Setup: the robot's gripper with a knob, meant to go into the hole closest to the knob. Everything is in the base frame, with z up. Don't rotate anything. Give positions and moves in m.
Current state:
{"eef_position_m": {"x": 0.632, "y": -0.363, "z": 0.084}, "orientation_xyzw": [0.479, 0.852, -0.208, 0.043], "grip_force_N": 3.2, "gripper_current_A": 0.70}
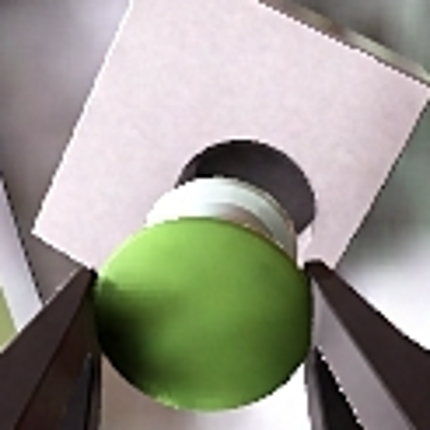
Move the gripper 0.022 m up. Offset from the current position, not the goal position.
{"x": 0.000, "y": 0.000, "z": 0.022}
